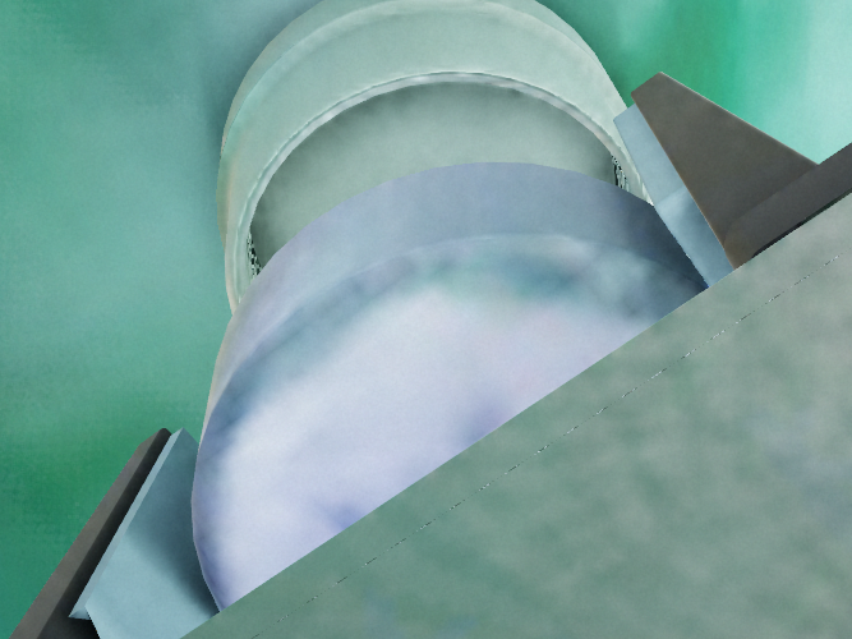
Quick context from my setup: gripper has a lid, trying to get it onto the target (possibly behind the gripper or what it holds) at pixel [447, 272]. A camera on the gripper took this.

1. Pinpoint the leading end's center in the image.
(486, 417)
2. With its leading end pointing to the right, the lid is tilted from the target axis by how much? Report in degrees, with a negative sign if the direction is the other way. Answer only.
1.4
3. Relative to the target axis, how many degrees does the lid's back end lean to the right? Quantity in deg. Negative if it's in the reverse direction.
-1.4
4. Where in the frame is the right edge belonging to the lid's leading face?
(752, 363)
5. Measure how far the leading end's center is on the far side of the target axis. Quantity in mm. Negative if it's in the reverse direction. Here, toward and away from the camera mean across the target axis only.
3.0
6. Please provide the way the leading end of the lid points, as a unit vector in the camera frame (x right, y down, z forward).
[-0.09, -0.49, 0.87]
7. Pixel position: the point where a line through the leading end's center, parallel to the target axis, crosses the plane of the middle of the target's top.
(458, 290)
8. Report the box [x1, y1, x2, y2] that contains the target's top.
[226, 63, 662, 445]
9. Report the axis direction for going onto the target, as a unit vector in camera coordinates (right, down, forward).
[-0.13, -0.54, 0.83]
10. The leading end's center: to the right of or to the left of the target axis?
Right
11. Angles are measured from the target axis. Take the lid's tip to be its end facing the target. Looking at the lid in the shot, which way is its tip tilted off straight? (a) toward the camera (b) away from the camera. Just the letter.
b
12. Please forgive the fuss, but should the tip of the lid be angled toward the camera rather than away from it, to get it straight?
Yes
